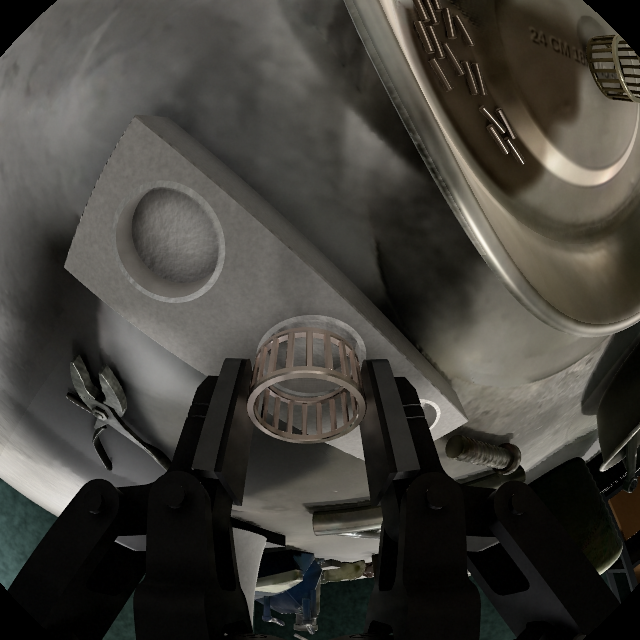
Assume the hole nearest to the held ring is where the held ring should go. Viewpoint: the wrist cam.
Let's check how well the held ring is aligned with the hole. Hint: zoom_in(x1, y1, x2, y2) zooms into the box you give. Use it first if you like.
zoom_in(180, 190, 420, 430)
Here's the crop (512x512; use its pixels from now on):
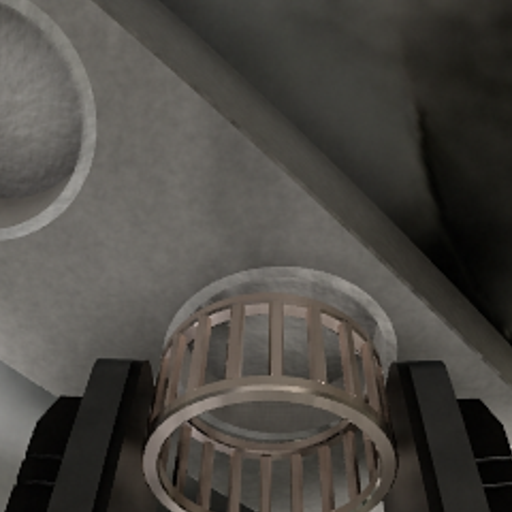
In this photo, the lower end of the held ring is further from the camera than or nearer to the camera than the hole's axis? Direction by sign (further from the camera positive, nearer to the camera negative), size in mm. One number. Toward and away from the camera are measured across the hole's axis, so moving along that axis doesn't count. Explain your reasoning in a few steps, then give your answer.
Leading end at [270, 381], hole at [280, 364]
Gap along the axis ≈ 14.9 mm
Pushed straight in, it lands at [269, 319]
Its miss has a component of 45.6 px nearer to the camera
Scale that way ≈ 4.34 px/mm
Offset = 45.6 / 4.34 = 10.5 mm
So: -10.5
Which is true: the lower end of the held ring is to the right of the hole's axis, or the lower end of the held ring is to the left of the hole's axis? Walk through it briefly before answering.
Leading end at [270, 381], hole at [280, 364]
Gap along the axis ≈ 14.9 mm
Pushed straight in, it lands at [269, 319]
Its miss has a component of 9.8 px to the left
Scale that way ≈ 5.75 px/mm
Offset = 9.8 / 5.75 = 1.7 mm
So: Left
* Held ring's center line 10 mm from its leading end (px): [269, 431]
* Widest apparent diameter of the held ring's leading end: 222 px
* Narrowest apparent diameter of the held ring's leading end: 159 px
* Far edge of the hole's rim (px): [281, 433]
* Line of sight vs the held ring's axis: 45 degrees
